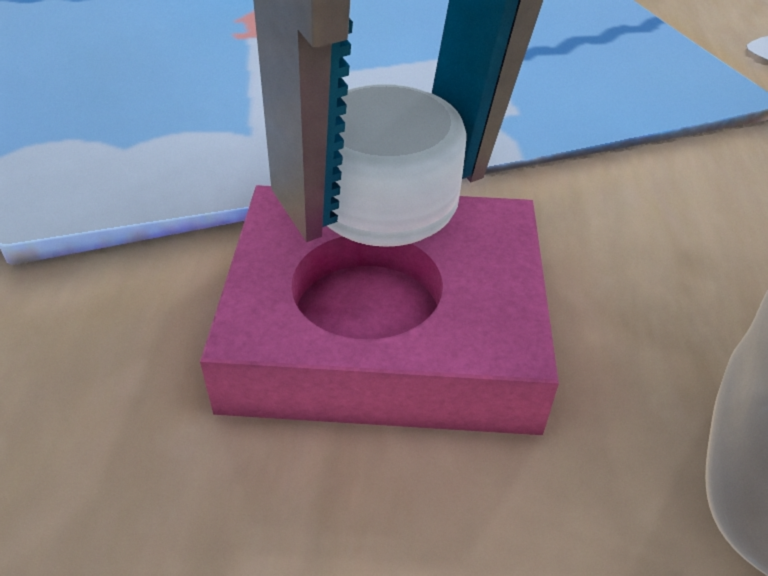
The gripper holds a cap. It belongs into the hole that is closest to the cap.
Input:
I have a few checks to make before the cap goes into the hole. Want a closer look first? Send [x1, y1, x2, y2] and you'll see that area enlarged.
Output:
[220, 50, 540, 370]
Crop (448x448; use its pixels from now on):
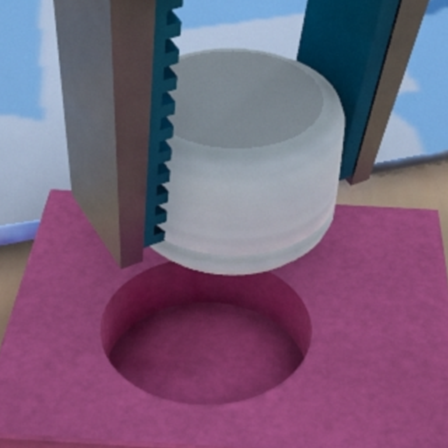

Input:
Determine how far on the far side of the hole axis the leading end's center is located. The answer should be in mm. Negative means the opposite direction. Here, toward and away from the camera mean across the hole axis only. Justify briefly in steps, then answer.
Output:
Leading end at (230, 214), hole at (206, 325)
Gap along the axis ≈ 16.3 mm
Pushed straight in, it lands at (228, 290)
Its miss has a component of 35.8 px away from the camera
Scale that way ≈ 4.05 px/mm
Offset = 35.8 / 4.05 = 8.8 mm
=> 8.8

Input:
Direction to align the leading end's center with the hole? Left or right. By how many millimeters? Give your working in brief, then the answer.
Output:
Leading end at (230, 214), hole at (206, 325)
Gap along the axis ≈ 16.3 mm
Pushed straight in, it lands at (228, 290)
Its miss has a component of 21.9 px right
Scale that way ≈ 5.92 px/mm
Offset = 21.9 / 5.92 = 3.7 mm
=> 3.7 mm left
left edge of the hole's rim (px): (100, 324)
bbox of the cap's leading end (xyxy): [131, 157, 328, 281]
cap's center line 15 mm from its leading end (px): (232, 136)
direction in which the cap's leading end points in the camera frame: [-0.02, 0.70, 0.71]
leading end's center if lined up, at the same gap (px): (206, 249)
